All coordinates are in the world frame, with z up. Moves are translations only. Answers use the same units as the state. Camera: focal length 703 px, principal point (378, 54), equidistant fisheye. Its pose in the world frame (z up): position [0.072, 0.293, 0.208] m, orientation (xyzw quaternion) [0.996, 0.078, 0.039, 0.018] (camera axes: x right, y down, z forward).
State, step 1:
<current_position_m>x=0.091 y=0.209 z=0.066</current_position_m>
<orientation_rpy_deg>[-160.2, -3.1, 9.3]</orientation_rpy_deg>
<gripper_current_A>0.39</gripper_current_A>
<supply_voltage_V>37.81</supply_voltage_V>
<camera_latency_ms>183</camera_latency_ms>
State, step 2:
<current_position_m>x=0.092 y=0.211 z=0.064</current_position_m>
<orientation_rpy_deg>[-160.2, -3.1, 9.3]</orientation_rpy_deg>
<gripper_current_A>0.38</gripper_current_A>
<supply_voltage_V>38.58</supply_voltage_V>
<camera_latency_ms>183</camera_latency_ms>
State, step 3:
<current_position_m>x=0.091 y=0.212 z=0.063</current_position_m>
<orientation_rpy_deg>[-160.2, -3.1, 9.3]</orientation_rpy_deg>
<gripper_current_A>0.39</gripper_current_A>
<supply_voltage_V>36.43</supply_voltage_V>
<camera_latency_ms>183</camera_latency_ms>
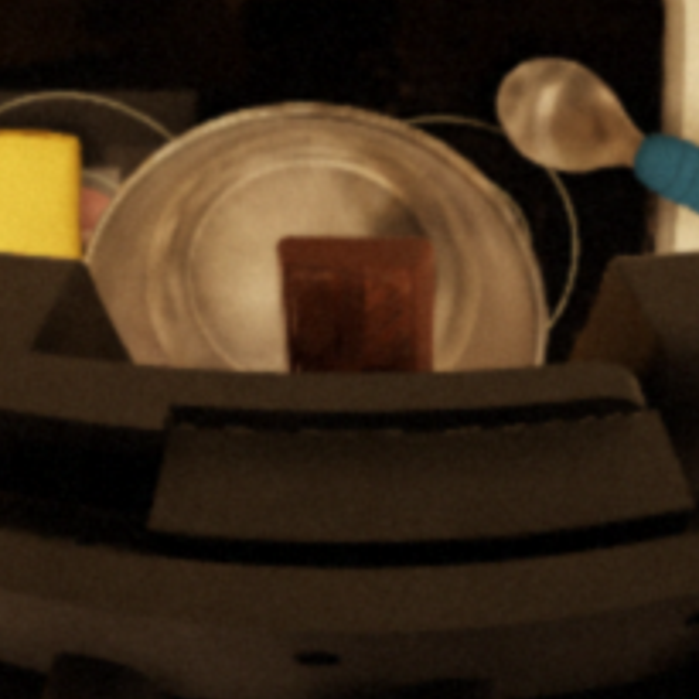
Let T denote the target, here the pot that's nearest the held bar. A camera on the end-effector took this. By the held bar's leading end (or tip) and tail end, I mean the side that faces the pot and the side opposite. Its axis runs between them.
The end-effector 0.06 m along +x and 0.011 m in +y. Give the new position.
x=0.151 y=0.223 z=0.063
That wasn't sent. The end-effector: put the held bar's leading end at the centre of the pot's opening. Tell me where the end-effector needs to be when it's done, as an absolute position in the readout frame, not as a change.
x=0.079 y=0.213 z=0.055
